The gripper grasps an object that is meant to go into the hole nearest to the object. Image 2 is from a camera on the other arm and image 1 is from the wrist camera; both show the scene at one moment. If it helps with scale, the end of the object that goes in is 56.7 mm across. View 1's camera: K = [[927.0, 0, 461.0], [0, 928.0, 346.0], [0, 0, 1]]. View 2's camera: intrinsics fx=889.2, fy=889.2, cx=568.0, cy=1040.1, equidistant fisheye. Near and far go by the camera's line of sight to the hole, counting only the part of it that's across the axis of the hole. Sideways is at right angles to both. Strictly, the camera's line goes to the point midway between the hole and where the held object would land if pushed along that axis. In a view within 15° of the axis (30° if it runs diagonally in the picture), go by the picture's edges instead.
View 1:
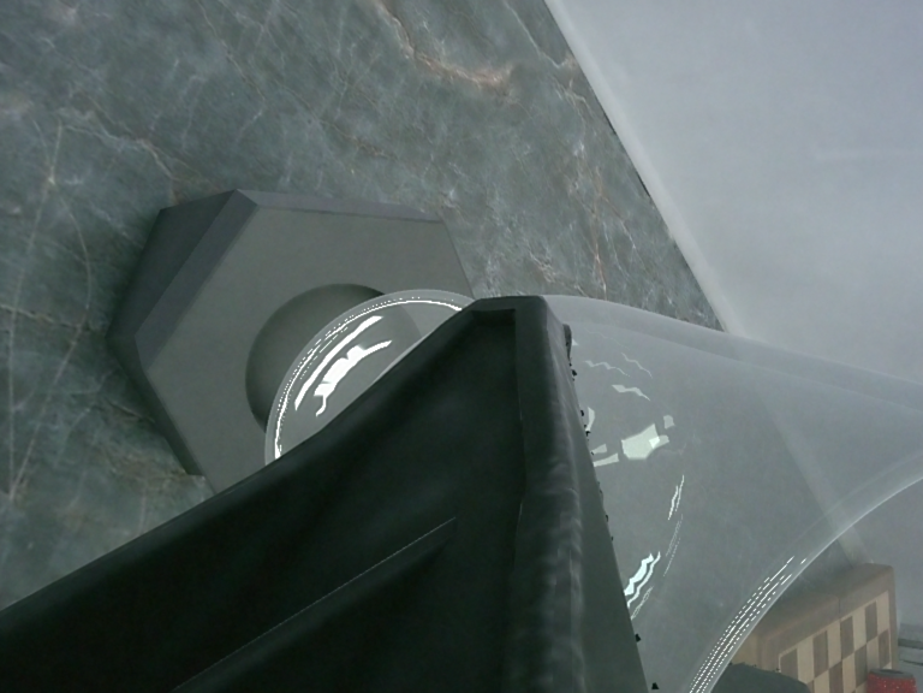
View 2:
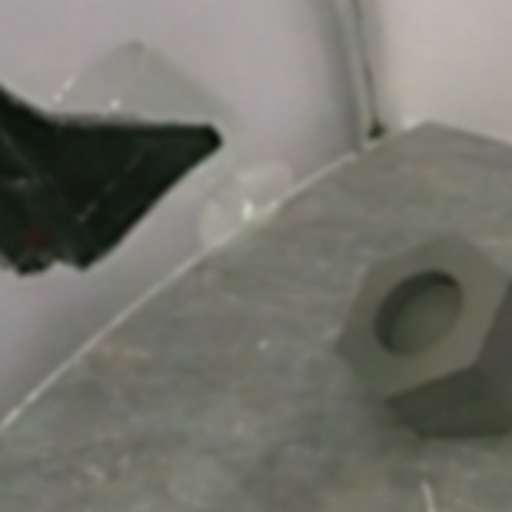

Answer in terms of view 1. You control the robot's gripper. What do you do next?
Tilt the object's back end 3° left and 4° down in the image, pivoting on its leading end. Shift the object 18 mm right and 27 mm down in the image. Then push it straight in.

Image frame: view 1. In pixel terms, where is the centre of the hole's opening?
[339, 374]

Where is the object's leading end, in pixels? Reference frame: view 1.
[410, 436]

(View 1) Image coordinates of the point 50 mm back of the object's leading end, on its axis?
[545, 535]

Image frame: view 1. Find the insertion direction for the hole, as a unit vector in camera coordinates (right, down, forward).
[-0.37, -0.26, 0.89]

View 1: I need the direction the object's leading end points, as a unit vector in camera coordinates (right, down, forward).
[-0.43, -0.19, 0.88]

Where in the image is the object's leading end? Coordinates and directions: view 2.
[247, 205]

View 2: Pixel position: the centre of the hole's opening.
[417, 311]

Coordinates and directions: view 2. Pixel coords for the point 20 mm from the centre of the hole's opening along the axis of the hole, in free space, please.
[398, 298]

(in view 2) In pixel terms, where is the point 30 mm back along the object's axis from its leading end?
[209, 177]

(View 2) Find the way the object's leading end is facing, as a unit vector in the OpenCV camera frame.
[0.34, -0.19, 0.92]

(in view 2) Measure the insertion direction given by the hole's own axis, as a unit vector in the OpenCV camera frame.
[0.38, -0.27, 0.89]

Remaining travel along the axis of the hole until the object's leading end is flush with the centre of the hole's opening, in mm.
124 mm

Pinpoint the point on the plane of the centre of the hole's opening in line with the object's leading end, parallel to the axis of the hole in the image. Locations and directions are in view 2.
[383, 294]

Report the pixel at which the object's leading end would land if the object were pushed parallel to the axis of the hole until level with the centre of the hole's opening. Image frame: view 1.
[280, 296]

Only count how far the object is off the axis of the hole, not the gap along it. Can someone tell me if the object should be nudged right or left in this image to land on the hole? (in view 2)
It should be nudged right.

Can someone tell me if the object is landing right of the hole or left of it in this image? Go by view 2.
It's landing left of it.
